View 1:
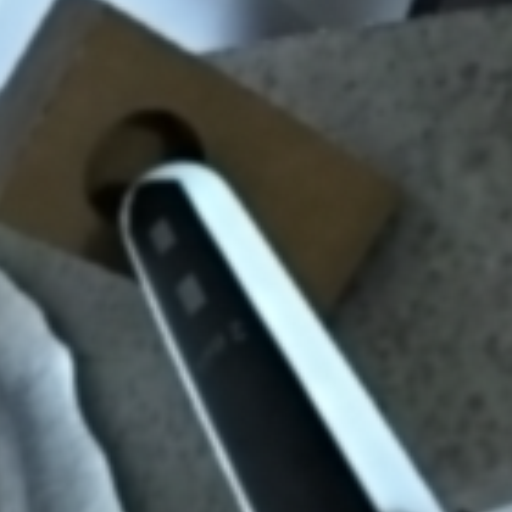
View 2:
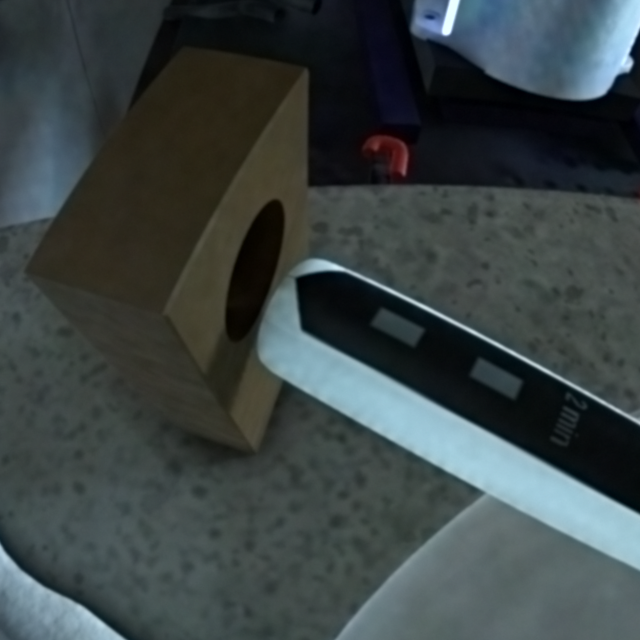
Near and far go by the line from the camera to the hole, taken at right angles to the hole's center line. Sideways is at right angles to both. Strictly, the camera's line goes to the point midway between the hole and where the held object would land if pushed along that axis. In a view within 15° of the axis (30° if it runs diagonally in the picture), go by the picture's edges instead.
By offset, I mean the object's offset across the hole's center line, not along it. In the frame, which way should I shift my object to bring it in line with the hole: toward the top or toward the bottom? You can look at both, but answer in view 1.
top
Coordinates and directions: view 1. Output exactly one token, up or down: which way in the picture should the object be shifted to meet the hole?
up
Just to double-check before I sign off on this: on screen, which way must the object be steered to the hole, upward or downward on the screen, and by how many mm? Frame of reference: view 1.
Upward, 1.9 mm
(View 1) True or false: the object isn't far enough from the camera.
False
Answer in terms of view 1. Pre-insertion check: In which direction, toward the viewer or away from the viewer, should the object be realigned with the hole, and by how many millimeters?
Toward the viewer, 6.5 mm
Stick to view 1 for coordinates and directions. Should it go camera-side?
Yes.
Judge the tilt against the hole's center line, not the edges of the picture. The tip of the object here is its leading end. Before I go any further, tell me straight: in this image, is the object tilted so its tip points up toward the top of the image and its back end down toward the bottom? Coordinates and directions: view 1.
Yes
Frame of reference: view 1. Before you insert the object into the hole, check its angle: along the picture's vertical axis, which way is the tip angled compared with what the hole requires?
Up
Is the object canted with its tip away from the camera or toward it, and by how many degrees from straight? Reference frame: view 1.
Tip away from the camera, 2°
